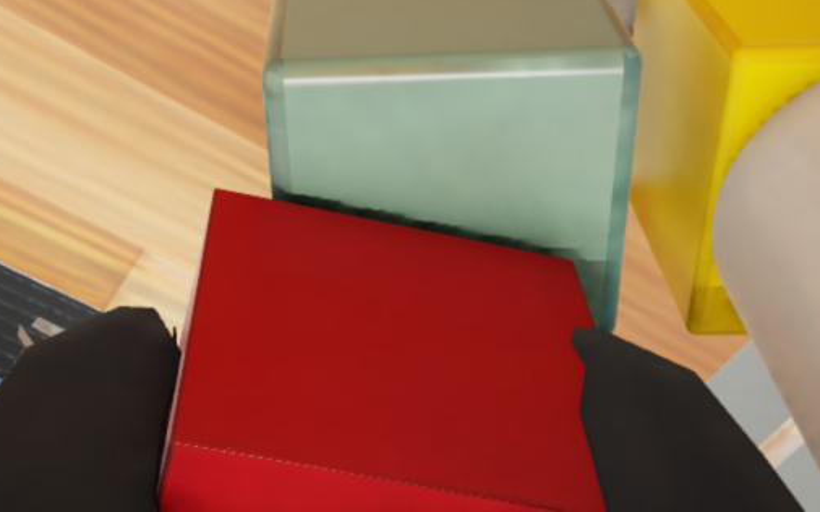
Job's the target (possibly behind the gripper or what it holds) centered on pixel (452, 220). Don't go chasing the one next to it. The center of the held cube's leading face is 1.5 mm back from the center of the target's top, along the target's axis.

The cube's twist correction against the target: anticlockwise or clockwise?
The twist correction is anticlockwise.
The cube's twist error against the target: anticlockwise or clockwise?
The twist error is clockwise.
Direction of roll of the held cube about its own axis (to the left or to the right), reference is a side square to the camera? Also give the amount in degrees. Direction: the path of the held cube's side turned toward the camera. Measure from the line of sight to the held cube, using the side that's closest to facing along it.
Right, 16°
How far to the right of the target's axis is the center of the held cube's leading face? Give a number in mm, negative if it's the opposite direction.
-9
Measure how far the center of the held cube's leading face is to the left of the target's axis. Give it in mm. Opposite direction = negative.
9
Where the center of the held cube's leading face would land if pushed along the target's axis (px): (354, 341)
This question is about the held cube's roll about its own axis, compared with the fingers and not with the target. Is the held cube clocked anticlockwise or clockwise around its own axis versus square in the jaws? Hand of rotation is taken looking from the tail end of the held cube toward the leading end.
Clockwise
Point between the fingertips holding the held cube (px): (357, 426)
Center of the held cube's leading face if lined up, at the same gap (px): (453, 231)
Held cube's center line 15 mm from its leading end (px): (358, 478)
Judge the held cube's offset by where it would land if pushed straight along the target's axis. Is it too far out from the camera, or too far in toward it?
Too far out from the camera, 12 mm.
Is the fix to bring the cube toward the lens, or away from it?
Toward the lens, 12 mm.
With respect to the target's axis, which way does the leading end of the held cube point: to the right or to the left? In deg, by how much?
0°
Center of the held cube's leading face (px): (354, 352)
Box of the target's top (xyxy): [260, 56, 650, 358]
